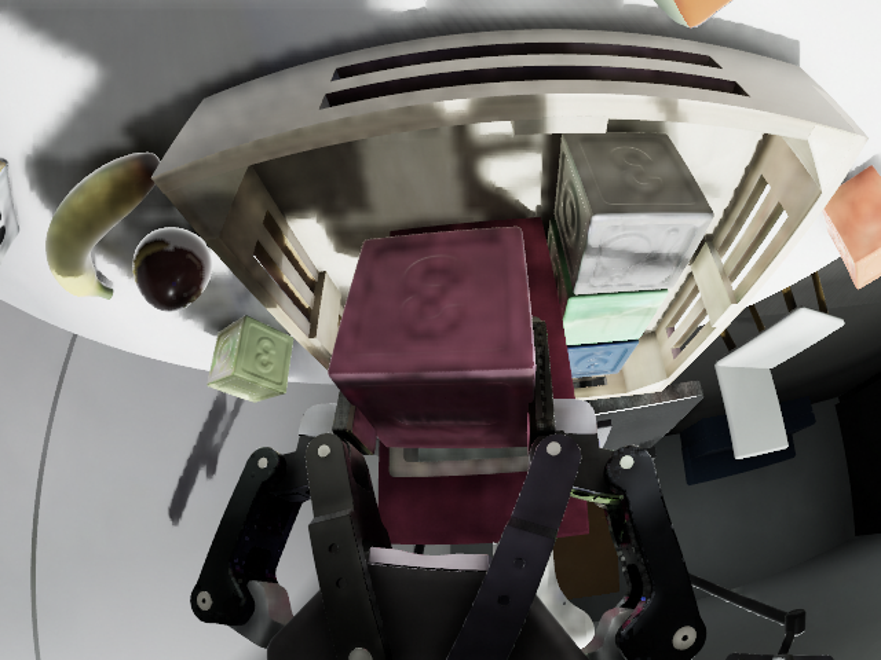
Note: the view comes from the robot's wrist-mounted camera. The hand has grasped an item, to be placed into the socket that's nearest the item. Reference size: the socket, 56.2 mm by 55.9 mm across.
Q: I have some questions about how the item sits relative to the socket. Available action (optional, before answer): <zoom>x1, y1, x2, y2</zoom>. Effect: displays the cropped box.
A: <zoom>340, 240, 670, 570</zoom>
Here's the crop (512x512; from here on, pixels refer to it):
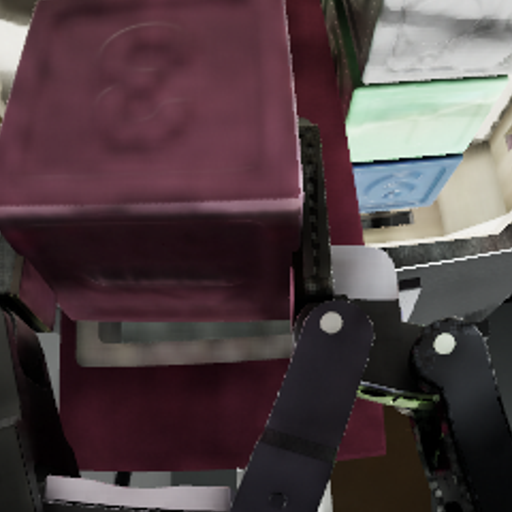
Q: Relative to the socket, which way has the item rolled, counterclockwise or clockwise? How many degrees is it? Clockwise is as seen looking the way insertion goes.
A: clockwise, 3°
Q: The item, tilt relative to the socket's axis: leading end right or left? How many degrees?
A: 0°
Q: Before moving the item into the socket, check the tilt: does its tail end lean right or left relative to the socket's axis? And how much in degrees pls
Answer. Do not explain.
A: 0°
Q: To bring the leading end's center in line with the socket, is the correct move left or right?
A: right
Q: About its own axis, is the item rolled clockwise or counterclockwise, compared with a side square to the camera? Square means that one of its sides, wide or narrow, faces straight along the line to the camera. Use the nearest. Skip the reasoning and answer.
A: clockwise
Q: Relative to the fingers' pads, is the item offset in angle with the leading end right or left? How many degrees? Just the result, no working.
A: 0°
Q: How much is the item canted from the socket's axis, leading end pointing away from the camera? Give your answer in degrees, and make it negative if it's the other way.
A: -10
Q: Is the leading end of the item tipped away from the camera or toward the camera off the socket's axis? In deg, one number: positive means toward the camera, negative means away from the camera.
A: 10
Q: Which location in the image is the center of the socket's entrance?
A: (200, 237)
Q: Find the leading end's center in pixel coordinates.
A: (184, 224)
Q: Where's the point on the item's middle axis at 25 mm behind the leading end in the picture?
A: (169, 169)
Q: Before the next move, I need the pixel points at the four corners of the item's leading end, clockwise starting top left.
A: (95, 143), (285, 134), (294, 322), (70, 322)
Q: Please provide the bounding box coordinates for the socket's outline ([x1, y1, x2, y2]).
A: [98, 137, 313, 343]
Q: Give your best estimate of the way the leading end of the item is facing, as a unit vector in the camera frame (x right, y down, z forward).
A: [0.17, 0.59, 0.79]
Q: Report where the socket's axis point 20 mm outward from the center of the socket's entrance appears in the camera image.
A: (195, 211)
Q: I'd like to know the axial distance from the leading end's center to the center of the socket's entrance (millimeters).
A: 12.8 mm
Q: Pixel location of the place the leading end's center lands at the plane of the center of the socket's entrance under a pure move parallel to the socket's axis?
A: (188, 239)
